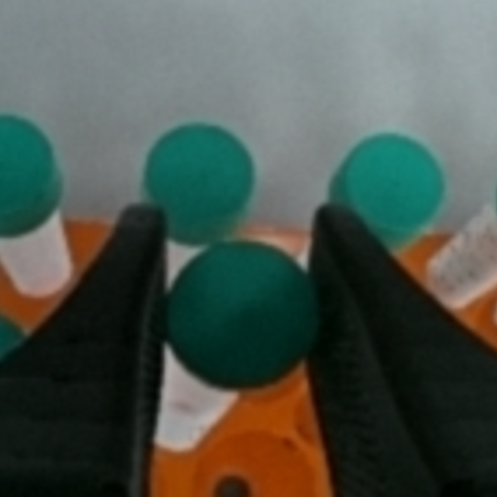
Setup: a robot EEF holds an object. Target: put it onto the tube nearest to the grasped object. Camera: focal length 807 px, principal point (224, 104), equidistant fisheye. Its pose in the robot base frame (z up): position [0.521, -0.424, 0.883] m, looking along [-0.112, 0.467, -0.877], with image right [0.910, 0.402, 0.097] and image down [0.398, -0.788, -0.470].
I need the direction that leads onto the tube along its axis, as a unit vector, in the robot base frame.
[0.00, 0.00, -1.00]
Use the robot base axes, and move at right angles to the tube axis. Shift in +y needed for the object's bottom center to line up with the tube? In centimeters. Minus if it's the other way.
-0.5
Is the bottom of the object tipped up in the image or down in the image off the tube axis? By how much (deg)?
Up, 10 degrees
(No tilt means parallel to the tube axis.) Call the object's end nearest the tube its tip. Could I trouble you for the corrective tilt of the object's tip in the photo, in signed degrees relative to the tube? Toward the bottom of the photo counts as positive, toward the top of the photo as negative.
+10°
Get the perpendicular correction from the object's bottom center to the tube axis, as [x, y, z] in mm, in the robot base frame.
[-2.8, -5.5, 0.0]
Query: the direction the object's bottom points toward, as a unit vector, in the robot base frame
[-0.01, 0.18, -0.98]
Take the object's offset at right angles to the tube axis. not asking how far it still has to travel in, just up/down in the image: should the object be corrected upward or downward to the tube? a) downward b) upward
a
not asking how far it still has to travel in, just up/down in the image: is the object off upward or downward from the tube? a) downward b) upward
b
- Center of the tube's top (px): (195, 369)
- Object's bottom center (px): (239, 318)
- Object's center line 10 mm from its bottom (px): (242, 314)
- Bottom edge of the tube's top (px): (195, 418)
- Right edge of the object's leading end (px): (314, 319)
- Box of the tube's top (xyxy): [145, 321, 244, 418]
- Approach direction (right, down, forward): [-0.10, 0.47, 0.88]
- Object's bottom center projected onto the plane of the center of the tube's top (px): (224, 346)
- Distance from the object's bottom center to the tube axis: 0.6 cm
